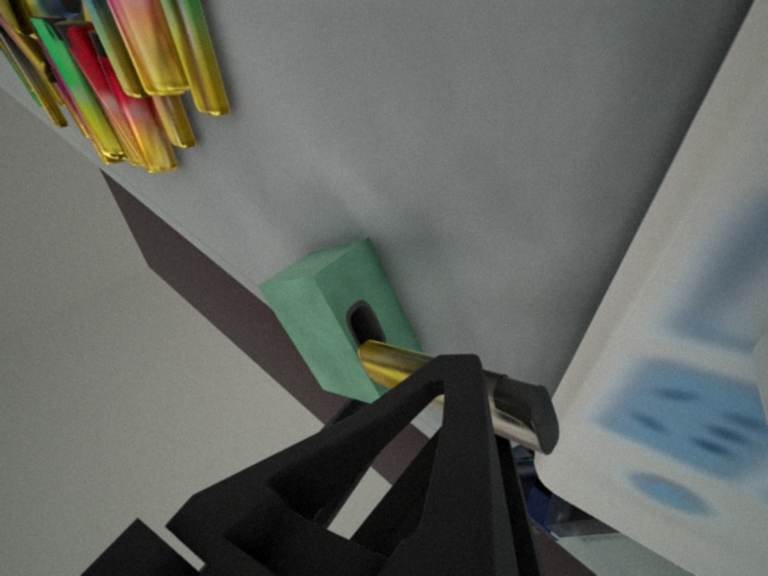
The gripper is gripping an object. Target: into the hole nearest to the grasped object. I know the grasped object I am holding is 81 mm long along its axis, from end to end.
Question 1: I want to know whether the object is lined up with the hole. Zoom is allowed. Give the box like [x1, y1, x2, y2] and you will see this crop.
[280, 250, 460, 430]
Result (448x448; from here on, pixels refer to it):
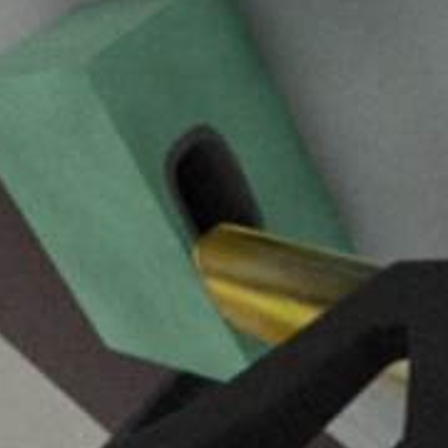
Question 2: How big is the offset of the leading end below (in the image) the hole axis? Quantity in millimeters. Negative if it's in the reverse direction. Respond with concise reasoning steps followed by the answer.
Leading end at (225, 274), hole at (217, 200)
Gap along the axis ≈ 6.8 mm
Pushed straight in, it lands at (201, 270)
Its miss has a component of 71.3 px down in the image
Scale that way ≈ 5.24 px/mm
Offset = 71.3 / 5.24 = 13.6 mm
Answer: 13.6
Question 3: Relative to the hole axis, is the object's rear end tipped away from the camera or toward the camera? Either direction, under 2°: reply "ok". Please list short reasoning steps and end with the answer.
If it were straight, the object would be seen about 43° from end-on
It's seen about 37° from end-on
Its rear end leans 43 - 37 = 6° toward the camera, so its leading end points away from the camera
Answer: Toward
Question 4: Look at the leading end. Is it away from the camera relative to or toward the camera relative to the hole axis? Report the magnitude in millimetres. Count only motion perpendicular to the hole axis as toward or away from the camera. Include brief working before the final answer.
Leading end at (225, 274), hole at (217, 200)
Gap along the axis ≈ 6.8 mm
Pushed straight in, it lands at (201, 270)
Its miss has a component of 8.2 px toward the camera
Scale that way ≈ 3.88 px/mm
Offset = 8.2 / 3.88 = 2.1 mm
Answer: 2.1 mm toward
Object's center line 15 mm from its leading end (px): (275, 291)
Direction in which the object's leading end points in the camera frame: [-0.60, -0.01, 0.80]
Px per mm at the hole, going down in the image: 5.1
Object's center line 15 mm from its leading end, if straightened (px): (283, 283)
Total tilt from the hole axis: 9°
